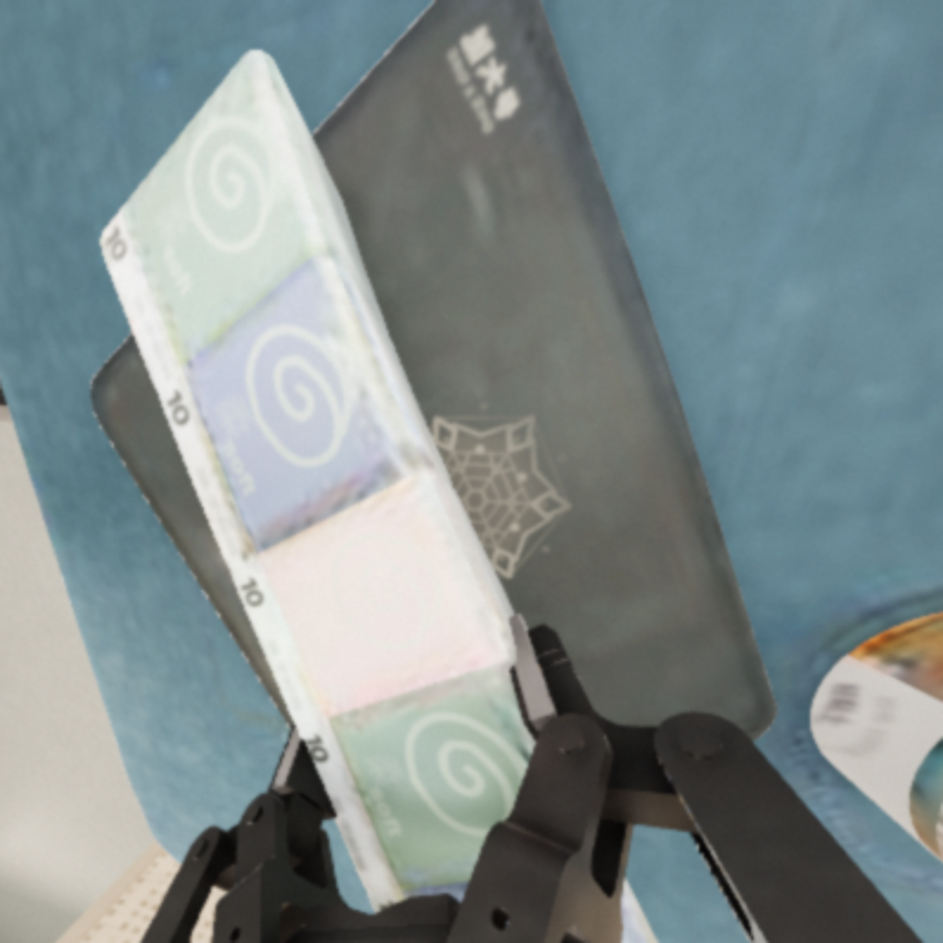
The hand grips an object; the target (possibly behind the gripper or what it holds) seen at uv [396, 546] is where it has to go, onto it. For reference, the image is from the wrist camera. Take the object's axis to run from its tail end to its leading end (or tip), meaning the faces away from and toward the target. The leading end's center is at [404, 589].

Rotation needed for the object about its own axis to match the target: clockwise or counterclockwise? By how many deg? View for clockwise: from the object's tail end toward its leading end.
0.1° counterclockwise

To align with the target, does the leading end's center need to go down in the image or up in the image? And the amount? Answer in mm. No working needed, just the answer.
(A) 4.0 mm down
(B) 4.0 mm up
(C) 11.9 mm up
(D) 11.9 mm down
C

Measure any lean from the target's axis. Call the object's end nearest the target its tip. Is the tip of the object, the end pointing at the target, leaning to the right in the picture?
Yes

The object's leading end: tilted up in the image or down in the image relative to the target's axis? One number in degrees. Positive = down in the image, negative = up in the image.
9.7

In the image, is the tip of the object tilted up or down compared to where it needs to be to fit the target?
down
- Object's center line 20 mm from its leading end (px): [385, 595]
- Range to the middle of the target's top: 17.0 cm
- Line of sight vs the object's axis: 20.2°
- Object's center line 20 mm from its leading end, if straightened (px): [390, 605]
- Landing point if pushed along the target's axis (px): [419, 572]
